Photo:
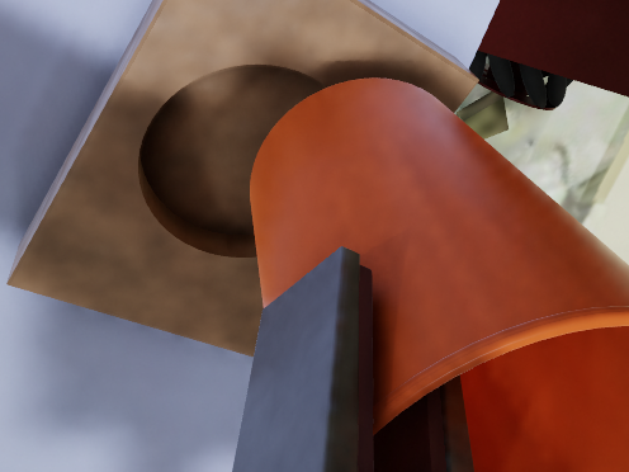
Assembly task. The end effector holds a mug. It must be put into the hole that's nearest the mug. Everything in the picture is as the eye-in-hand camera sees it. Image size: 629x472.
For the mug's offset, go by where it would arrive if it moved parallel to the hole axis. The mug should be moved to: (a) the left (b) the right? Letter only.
a
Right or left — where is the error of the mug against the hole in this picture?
Right
